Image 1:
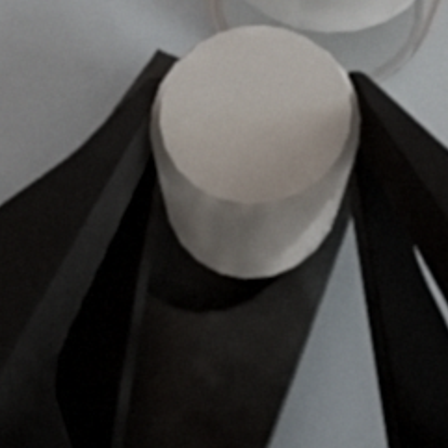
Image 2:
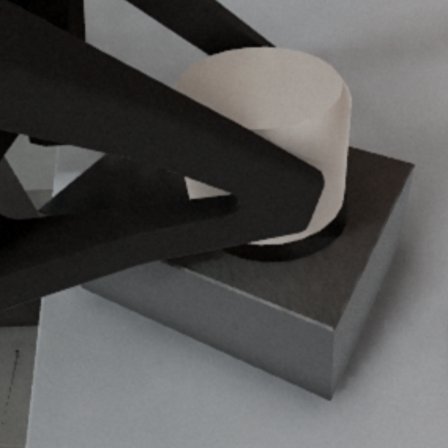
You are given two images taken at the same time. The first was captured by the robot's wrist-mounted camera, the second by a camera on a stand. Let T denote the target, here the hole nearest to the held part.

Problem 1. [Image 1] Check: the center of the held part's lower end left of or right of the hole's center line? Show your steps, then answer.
Lower end at [253, 178], hole at [210, 203]
Gap along the axis ≈ 14.0 mm
Pushed straight in, it lands at [251, 204]
Its miss has a component of 40.5 px right
Scale that way ≈ 4.46 px/mm
Offset = 40.5 / 4.46 = 9.1 mm
Final answer: Right
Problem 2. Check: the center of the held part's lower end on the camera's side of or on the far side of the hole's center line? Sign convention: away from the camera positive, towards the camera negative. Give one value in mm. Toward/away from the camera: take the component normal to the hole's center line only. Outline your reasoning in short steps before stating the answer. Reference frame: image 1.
Image 1: lower end at [253, 178], hole at [210, 203]
Image 2: lower end at [267, 189], hole at [272, 203]
Let g be the gap along the axis, d the offset away from image 1's camera, and s the offset to the right in image 1
s ≈ 9.1 mm
In image 1 it looks 4.0 mm out along the axis: 0.36 g + 0.93 d - 0.09 s = 4.0
In image 2 it looks 3.6 mm out along the axis: 0.71 g - 0.06 d - 0.7 s = 3.6
Solving: g = 14.0 mm, d = -0.2 mm
Final answer: -0.2
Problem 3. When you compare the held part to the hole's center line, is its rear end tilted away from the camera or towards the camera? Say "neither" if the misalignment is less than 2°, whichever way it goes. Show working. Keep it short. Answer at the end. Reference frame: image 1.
If it were straight, the held part would be seen about 23° from end-on
It's seen about 23° from end-on
Its rear end leans 23 - 23 = 0°
Final answer: neither
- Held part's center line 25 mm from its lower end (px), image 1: [254, 118]
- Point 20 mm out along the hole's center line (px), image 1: [208, 164]
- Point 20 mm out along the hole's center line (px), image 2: [267, 146]
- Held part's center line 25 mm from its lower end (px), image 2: [258, 100]
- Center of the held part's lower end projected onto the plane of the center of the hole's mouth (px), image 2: [271, 227]
